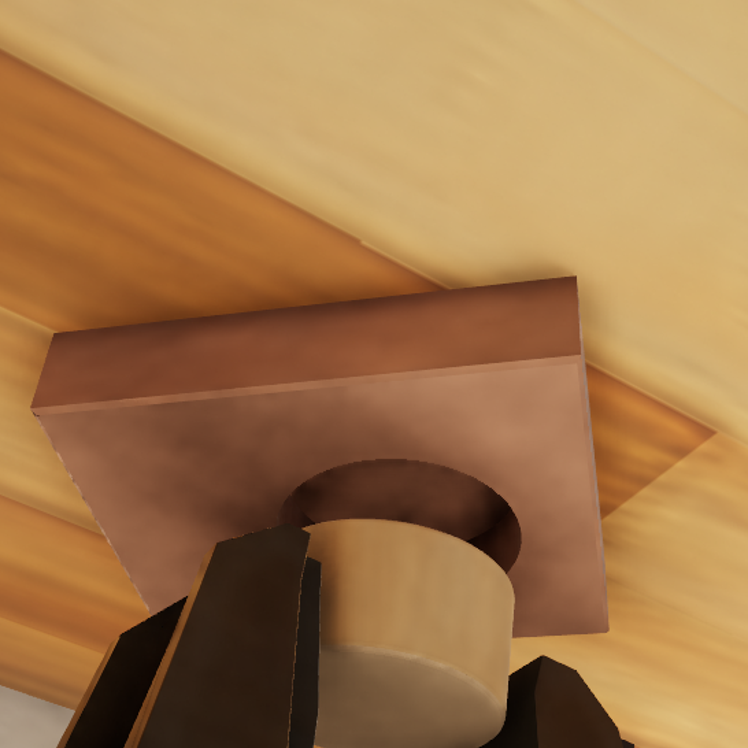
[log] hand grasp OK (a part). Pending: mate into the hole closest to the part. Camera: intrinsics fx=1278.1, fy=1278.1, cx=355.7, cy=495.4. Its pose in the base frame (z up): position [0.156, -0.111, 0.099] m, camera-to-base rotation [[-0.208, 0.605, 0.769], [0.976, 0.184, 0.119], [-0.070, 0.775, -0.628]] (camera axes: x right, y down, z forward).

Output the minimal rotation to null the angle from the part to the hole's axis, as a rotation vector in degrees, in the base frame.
[-2, -7, 0]
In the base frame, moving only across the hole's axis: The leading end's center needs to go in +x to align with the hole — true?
Yes
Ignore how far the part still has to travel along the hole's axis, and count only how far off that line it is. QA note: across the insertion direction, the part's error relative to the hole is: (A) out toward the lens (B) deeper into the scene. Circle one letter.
A
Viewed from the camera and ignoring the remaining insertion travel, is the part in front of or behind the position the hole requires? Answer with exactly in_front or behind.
in_front
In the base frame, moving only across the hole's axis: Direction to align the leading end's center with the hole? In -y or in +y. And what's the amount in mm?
1.3 mm +y
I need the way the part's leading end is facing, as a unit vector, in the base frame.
[-0.12, 0.04, -0.99]
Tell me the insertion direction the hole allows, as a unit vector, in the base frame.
[0.00, 0.00, -1.00]
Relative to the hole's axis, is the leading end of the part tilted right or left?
Right
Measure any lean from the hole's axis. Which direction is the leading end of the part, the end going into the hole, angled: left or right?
right
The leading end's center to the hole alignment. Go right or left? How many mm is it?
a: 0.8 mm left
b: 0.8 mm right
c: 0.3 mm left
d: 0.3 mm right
b
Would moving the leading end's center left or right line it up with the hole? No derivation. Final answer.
Right
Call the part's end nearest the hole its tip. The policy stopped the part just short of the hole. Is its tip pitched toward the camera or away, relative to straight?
Its tip is pitched toward the camera.
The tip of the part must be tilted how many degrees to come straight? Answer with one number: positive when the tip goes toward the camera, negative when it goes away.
-6°
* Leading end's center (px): (387, 584)
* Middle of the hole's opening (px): (397, 539)
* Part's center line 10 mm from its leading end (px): (376, 669)
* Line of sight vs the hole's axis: 53°
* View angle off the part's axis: 61°
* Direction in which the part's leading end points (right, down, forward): [0.13, -0.83, 0.54]
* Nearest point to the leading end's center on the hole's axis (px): (394, 600)
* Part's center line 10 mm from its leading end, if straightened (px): (382, 664)
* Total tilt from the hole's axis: 7°
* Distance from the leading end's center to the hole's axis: 3.0 mm
